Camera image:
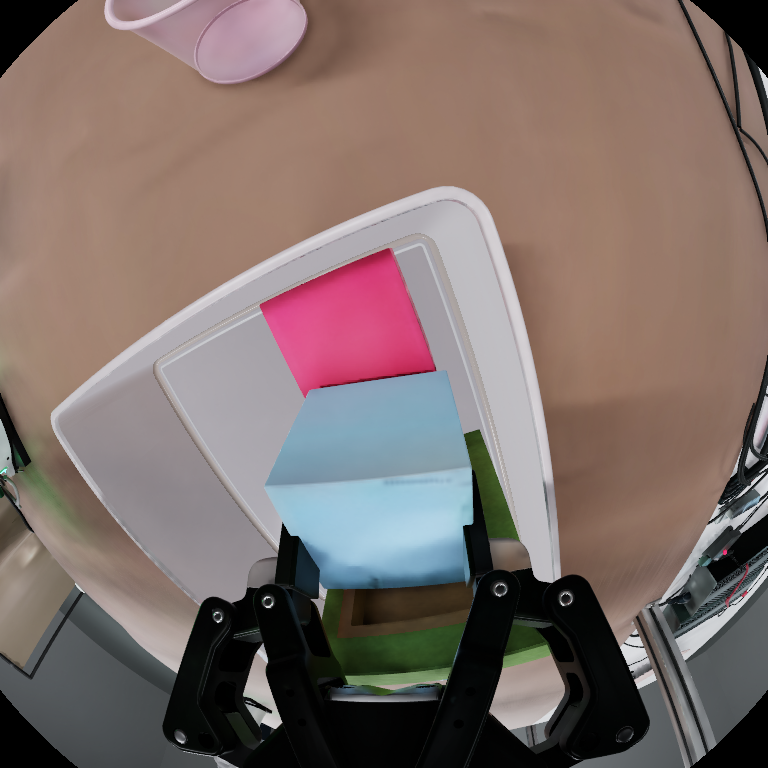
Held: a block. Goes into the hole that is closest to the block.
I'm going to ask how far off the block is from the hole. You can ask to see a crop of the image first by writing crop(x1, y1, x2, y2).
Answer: crop(260, 350, 560, 650)
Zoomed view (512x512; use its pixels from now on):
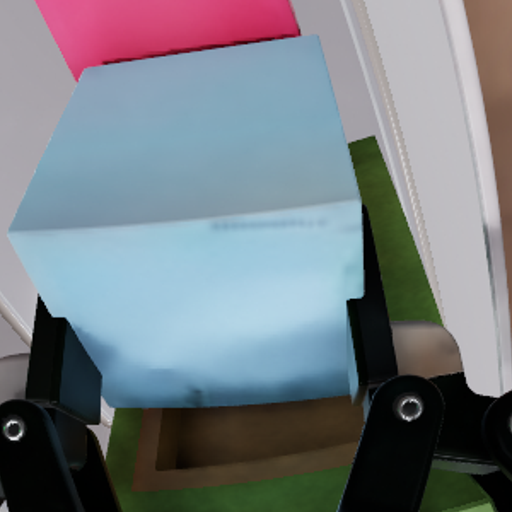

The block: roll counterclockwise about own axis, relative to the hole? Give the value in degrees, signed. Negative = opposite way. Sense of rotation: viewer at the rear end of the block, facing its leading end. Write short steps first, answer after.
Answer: Across its leading end, its midline runs from (126, 314) to (349, 294)
Matched to the hole, that would run from (126, 316) to (349, 292)
So it's rolled about 1° clockwise
Final answer: -1

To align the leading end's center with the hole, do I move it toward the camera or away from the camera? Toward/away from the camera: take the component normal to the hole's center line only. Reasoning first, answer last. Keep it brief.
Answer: Leading end at (235, 307), hole at (265, 364)
Gap along the axis ≈ 22.0 mm
Pushed straight in, it lands at (260, 354)
Its miss has a component of 11.1 px away from the camera
Scale that way ≈ 2.62 px/mm
Offset = 11.1 / 2.62 = 4.2 mm
Final answer: toward

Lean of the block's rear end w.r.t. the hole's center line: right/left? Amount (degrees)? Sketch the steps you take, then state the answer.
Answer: Leading end at (235, 307)
50 mm back along its center line: (197, 160)
If it were straight, that would be at (160, 159)
The difference has a component of 32.0 px right
At about 4.69 px/mm, that's 32.0 / 4.69 = 6.8 mm
Its rear end leans asin(6.8 / 50) = 8° that way, so its leading end points left
Final answer: right, 8°

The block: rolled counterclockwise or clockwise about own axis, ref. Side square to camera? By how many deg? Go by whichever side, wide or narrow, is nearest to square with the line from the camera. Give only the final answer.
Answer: clockwise, 12°

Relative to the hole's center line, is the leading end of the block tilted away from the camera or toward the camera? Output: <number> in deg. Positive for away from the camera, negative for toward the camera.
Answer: 7

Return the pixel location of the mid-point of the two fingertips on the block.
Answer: (210, 229)

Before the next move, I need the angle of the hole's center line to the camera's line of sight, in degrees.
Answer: 39°

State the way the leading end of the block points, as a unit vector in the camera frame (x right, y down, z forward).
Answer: [0.18, 0.88, 0.44]
